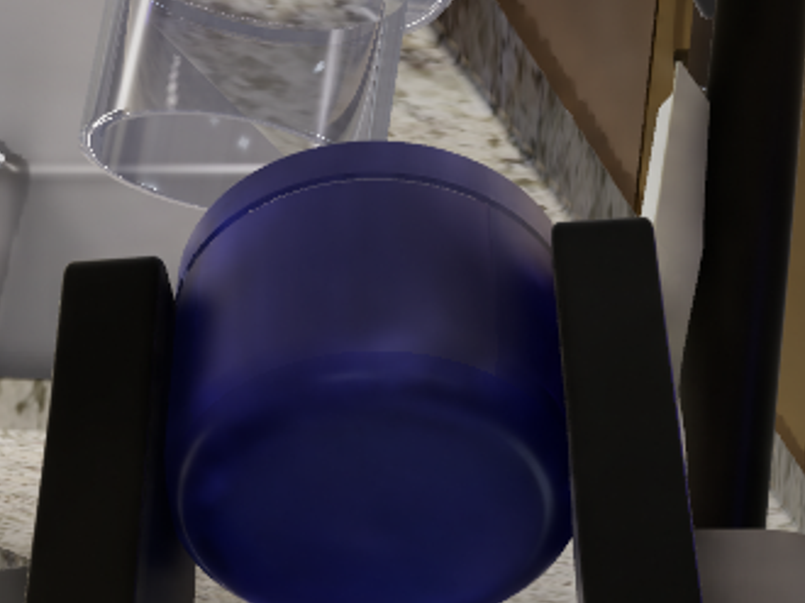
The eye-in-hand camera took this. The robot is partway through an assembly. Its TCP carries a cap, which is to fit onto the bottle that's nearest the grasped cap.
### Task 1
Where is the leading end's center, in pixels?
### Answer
(375, 293)
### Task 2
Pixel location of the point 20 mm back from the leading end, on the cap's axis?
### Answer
(375, 483)
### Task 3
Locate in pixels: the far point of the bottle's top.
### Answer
(226, 215)
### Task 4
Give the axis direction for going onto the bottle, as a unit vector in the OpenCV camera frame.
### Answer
[0.13, -0.94, 0.31]
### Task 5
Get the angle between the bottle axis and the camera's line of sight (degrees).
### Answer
70°
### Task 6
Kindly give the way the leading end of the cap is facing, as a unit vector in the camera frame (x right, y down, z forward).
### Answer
[-0.02, -0.66, 0.75]
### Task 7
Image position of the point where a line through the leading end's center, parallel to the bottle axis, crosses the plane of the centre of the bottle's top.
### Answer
(394, 160)
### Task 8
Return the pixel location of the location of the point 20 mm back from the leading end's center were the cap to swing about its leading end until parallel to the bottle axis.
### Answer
(338, 545)
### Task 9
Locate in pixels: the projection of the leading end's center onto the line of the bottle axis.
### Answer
(207, 293)
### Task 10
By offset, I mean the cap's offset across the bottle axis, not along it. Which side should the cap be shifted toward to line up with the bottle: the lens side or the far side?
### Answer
the far side
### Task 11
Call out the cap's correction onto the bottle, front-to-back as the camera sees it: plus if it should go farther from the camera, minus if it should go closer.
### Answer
+7.5 mm
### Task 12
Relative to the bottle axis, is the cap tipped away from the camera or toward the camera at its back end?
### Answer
Toward
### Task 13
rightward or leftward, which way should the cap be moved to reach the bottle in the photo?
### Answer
leftward
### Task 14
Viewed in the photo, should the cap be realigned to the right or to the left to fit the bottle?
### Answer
Left
